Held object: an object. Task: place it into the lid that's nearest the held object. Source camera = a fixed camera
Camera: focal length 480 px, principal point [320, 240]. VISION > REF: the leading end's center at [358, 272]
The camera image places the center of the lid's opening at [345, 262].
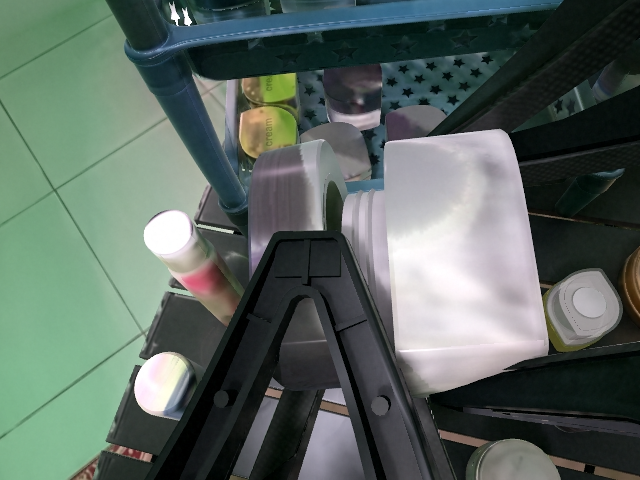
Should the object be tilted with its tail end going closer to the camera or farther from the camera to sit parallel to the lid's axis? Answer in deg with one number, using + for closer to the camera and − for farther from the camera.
-2
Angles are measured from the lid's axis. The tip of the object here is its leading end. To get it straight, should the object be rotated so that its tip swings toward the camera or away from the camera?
Toward the camera
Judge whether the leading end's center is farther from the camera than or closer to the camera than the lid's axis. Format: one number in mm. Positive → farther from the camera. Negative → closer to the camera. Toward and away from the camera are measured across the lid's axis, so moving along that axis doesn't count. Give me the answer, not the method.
-0.9
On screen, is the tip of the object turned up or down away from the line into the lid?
up
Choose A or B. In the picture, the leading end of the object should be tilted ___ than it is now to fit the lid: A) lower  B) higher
A
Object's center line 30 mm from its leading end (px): [498, 261]
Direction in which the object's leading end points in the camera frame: [-0.97, 0.10, 0.23]
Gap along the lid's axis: 2.6 mm
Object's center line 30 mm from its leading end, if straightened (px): [496, 254]
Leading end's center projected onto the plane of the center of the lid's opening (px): [346, 274]
